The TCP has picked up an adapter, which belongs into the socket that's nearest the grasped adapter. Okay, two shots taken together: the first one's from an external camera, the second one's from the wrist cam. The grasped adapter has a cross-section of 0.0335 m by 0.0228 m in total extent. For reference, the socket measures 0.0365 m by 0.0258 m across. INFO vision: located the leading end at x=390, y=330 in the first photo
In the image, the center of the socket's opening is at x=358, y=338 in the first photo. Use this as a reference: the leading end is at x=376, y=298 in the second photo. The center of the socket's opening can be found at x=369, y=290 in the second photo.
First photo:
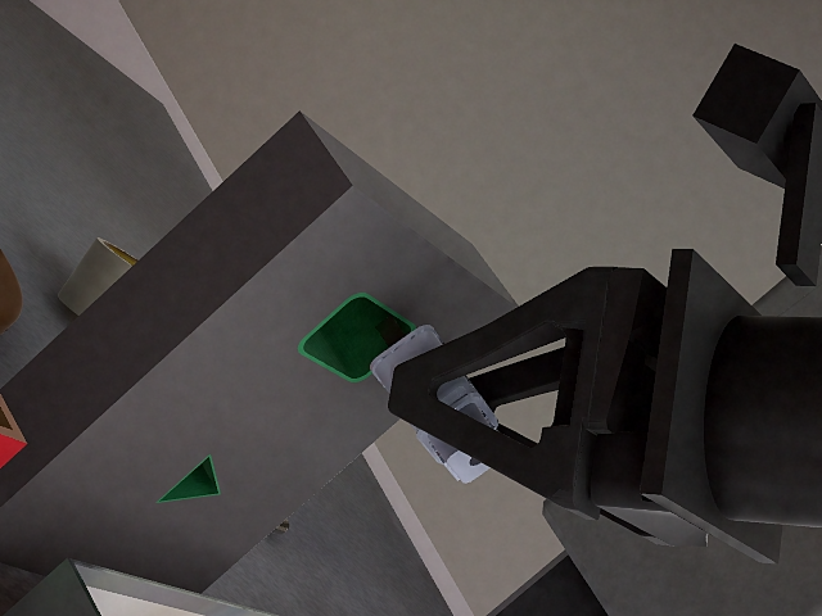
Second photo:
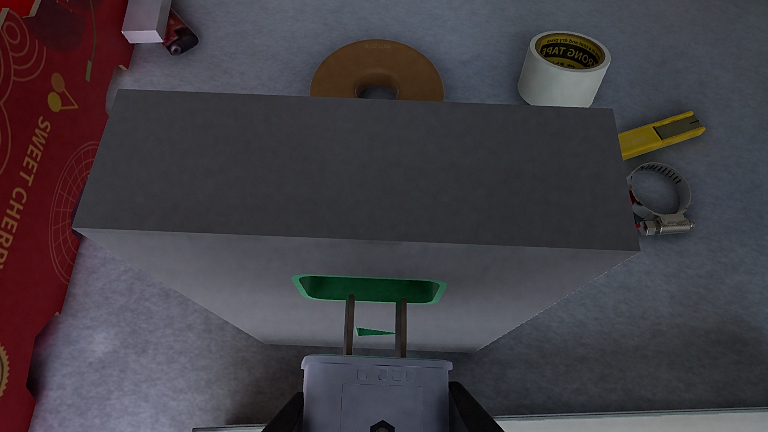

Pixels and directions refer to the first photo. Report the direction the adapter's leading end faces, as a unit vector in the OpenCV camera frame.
[-0.49, -0.69, 0.54]

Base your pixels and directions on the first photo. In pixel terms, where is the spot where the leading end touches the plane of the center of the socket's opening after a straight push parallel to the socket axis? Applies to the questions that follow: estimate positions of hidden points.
x=383, y=320

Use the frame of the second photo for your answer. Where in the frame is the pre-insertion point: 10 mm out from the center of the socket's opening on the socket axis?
x=367, y=327

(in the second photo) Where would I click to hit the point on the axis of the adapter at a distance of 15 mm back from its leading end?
x=374, y=360

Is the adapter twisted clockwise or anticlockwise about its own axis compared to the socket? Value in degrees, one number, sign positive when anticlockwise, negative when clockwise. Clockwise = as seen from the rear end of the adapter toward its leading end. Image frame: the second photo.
-11.5

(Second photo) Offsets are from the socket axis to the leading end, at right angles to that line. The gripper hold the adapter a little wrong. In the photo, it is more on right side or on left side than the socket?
Right side

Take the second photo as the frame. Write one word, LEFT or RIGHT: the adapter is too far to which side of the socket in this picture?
RIGHT

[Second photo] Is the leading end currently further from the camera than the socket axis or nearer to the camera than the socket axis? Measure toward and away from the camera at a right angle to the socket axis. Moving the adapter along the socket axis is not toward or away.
Nearer

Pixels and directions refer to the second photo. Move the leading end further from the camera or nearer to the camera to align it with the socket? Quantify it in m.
0.0097 m further

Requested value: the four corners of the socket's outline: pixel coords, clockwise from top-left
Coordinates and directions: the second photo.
x=295, y=275, x=442, y=281, x=431, y=304, x=309, y=298

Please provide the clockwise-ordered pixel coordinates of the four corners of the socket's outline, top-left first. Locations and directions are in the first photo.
x=297, y=347, x=358, y=292, x=416, y=330, x=357, y=382

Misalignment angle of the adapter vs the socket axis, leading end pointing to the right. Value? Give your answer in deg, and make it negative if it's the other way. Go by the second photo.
-1.0

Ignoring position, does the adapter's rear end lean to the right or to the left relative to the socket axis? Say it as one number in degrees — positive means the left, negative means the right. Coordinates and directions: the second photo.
-1.0

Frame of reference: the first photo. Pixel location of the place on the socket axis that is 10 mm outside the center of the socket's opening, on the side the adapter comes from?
x=373, y=361

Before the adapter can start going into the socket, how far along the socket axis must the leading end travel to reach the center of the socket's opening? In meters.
0.0042 m

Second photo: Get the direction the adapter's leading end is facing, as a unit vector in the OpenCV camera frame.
[0.02, -0.92, 0.40]

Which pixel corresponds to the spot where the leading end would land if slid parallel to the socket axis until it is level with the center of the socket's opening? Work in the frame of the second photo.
x=376, y=282

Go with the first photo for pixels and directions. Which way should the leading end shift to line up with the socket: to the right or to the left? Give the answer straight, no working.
Left

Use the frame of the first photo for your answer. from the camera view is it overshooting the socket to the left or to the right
to the right
